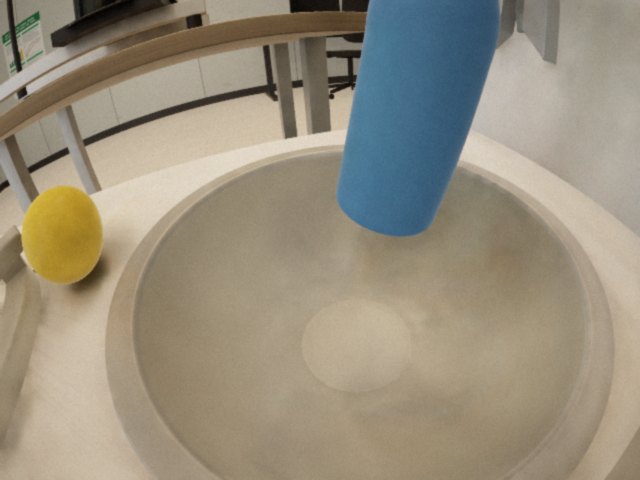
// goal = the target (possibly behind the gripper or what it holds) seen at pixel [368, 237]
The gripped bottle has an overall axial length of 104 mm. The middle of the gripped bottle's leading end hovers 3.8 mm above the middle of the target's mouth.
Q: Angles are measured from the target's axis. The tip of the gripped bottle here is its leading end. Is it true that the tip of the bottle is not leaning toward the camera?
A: Yes
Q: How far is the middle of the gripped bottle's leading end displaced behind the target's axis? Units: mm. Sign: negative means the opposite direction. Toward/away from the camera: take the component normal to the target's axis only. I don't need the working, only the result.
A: 13
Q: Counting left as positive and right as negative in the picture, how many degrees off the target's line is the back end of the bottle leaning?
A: -11°
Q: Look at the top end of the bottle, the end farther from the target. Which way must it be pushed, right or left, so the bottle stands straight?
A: Left
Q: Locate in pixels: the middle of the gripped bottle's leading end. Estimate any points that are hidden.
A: (385, 203)
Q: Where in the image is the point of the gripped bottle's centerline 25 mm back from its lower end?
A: (406, 131)
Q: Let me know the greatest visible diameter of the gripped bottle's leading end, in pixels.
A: 101
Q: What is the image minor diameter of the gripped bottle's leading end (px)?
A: 57
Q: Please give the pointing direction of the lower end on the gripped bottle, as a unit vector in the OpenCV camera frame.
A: [-0.11, 0.71, 0.69]
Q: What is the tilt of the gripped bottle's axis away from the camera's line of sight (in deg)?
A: 56
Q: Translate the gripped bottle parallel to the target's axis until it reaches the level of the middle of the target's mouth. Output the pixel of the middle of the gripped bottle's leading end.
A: (384, 213)
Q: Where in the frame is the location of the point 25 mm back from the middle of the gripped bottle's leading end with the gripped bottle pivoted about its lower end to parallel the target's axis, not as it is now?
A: (389, 127)
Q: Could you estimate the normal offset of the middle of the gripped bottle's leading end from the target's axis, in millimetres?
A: 14
